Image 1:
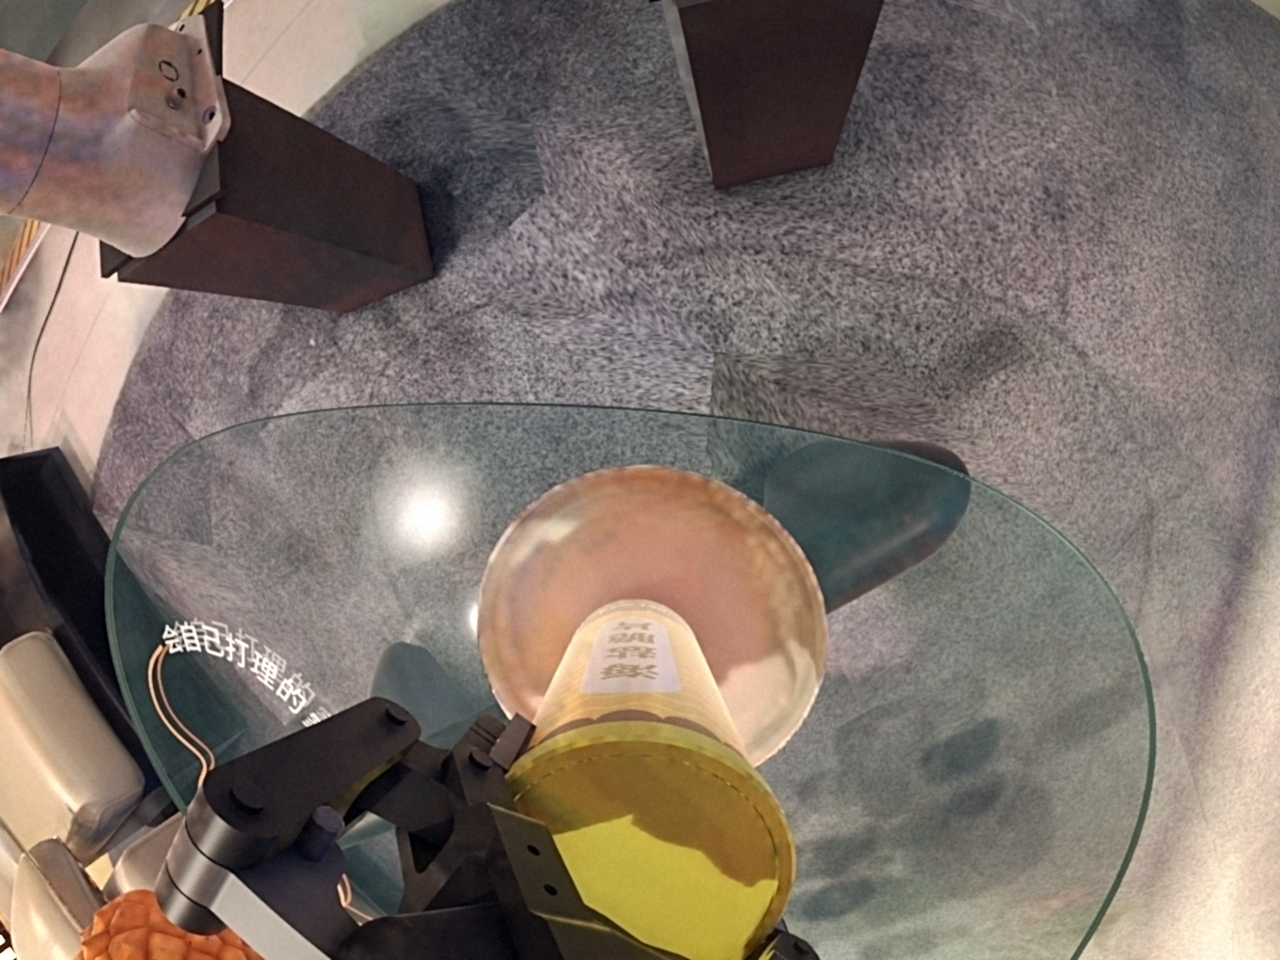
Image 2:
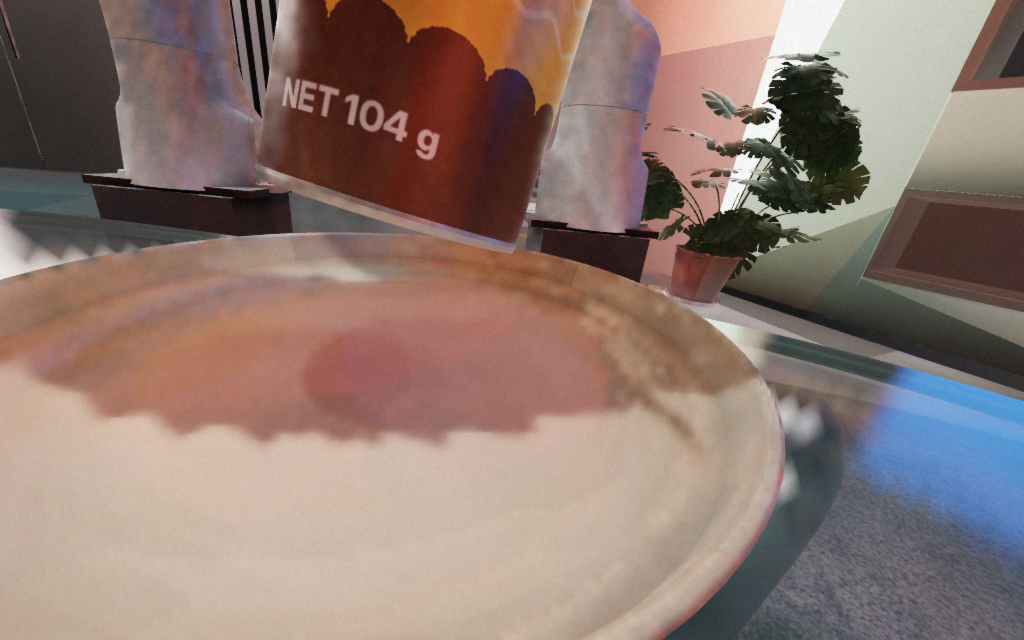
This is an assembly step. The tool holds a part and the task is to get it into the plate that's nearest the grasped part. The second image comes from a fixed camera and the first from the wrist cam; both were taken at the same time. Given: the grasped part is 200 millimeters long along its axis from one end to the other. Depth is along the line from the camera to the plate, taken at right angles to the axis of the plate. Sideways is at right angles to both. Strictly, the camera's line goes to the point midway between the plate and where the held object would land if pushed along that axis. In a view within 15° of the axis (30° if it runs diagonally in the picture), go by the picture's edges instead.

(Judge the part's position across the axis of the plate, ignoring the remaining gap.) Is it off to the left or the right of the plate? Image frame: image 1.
left
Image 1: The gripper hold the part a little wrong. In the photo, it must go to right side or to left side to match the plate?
Right side
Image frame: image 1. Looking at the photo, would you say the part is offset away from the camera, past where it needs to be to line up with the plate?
Yes
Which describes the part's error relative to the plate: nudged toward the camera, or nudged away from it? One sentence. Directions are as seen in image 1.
It's nudged away from the camera.
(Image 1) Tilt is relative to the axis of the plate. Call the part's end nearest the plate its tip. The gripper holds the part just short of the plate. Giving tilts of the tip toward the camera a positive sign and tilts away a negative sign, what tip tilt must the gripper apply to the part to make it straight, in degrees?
+13°
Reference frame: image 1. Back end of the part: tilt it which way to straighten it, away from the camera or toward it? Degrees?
Away from the camera, 13°
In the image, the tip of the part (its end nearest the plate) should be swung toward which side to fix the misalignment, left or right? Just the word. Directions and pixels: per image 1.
right
